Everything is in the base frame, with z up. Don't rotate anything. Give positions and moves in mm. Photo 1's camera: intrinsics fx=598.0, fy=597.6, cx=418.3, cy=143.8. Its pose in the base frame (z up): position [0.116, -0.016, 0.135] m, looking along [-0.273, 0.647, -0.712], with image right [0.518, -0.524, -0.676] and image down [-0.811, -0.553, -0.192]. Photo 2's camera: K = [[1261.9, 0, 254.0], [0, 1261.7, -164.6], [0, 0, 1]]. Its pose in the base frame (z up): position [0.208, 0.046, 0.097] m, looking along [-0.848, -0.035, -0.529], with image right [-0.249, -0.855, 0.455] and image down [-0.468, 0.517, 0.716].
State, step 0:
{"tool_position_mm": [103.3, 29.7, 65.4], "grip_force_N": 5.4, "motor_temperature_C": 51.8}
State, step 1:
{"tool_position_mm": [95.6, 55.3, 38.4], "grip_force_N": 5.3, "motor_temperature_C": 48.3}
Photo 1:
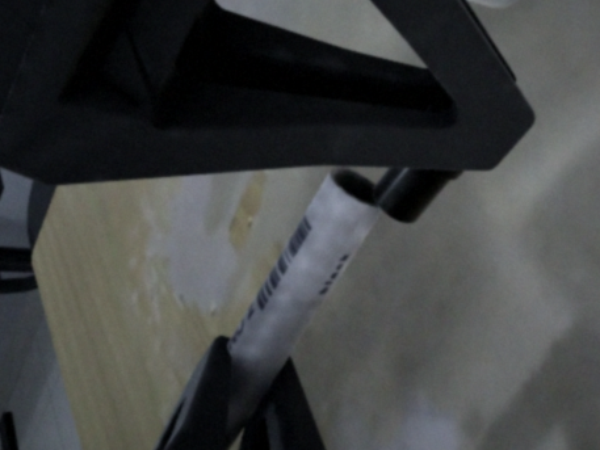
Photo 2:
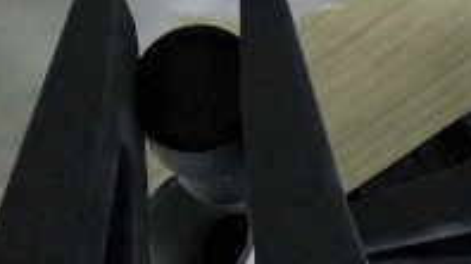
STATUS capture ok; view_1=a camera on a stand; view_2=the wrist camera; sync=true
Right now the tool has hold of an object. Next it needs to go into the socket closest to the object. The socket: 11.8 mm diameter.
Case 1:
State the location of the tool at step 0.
[103.3, 29.7, 65.4]

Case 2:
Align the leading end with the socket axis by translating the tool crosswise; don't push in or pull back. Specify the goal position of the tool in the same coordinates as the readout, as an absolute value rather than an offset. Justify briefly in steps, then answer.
Now at [95.6, 55.3, 38.4]
Move by [0.0, 6.9, 5.2]
x: 95.6 + 0.0 = 95.6
y: 55.3 + 6.9 = 62.2
z: 38.4 + 5.2 = 43.6
Final answer: [95.6, 62.2, 43.6]

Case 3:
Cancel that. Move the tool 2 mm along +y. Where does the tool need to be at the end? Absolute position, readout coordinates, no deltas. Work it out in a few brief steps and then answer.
Now at [95.6, 55.3, 38.4]
Move by [0.0, 2.0, 0.0]
x: 95.6 + 0.0 = 95.6
y: 55.3 + 2.0 = 57.3
z: 38.4 + 0.0 = 38.4
Final answer: [95.6, 57.3, 38.4]
